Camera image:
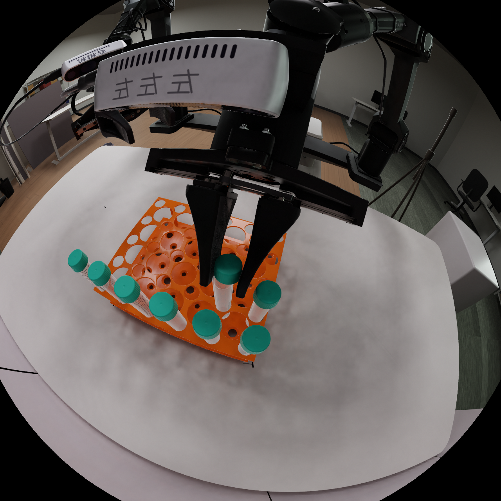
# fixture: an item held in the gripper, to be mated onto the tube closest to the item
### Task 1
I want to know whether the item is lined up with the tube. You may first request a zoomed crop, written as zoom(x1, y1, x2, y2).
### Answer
zoom(170, 220, 270, 320)
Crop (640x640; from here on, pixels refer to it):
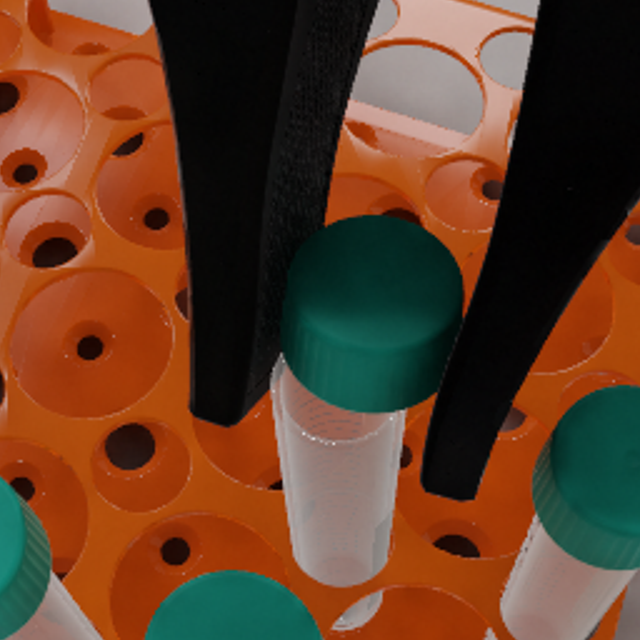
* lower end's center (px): (370, 337)
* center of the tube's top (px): (339, 385)
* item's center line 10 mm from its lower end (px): (375, 287)
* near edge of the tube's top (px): (337, 449)
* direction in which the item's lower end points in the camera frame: [-0.15, 0.65, 0.74]
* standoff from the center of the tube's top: 4 mm
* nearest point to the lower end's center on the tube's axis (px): (339, 370)
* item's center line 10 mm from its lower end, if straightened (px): (373, 296)
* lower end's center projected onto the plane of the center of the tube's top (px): (369, 352)
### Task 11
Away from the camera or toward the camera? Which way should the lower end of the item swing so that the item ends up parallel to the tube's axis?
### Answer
away
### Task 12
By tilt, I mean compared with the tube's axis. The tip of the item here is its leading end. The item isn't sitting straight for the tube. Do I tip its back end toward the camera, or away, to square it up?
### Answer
Toward
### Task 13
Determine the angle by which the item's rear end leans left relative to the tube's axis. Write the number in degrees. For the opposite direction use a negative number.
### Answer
-1
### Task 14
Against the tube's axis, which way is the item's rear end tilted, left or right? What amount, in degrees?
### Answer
right, 1°
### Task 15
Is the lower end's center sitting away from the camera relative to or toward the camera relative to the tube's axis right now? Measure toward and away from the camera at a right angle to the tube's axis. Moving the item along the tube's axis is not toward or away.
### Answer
away
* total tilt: 7°
